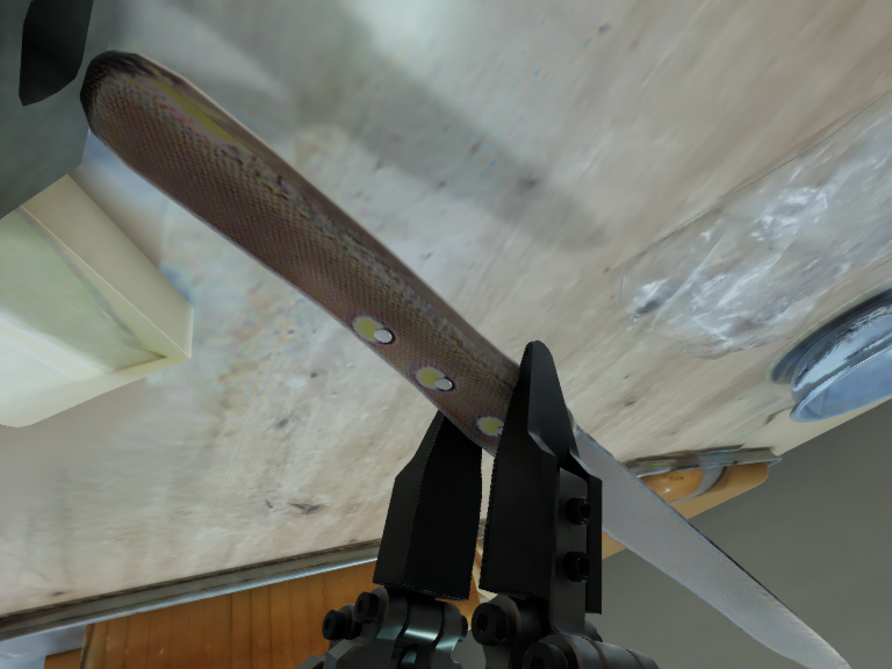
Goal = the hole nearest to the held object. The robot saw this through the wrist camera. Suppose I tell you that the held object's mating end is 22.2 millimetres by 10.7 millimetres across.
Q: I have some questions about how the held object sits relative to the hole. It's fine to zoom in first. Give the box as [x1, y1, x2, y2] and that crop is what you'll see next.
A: [0, 0, 520, 520]
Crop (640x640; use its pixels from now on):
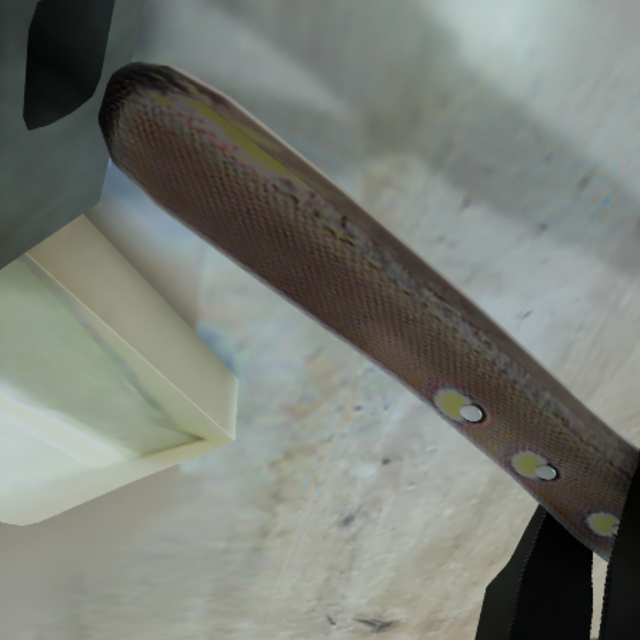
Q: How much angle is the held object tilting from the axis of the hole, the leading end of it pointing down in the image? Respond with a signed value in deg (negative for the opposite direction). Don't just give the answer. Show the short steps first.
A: Leading end at (117, 93)
50 mm back along its center line: (394, 315)
If it were straight, that would be at (391, 319)
The difference has a component of 4.1 px up in the image
At about 5.68 px/mm, that's 4.1 / 5.68 = 0.7 mm
Its tail end leans asin(0.7 / 50) = 1° that way, so its leading end points down in the image
Answer: 1
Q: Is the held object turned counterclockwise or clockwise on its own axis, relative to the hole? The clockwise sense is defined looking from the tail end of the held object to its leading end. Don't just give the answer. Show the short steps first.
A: Across its leading end, its midline runs from (99, 102) to (135, 84)
Matched to the hole, that would run from (98, 104) to (136, 82)
So it's rolled about 6° clockwise
Answer: clockwise
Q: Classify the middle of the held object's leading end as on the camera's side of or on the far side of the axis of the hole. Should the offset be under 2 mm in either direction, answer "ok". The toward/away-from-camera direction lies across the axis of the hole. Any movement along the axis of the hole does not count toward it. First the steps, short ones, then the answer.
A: Leading end at (117, 93), hole at (68, 56)
Gap along the axis ≈ 5.4 mm
Pushed straight in, it lands at (81, 63)
Its miss has a component of 14.3 px away from the camera
Scale that way ≈ 3.78 px/mm
Offset = 14.3 / 3.78 = 3.8 mm
Answer: far side
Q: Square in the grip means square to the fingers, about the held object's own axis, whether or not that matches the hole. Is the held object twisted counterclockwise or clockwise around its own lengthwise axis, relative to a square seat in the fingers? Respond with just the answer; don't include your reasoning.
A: clockwise
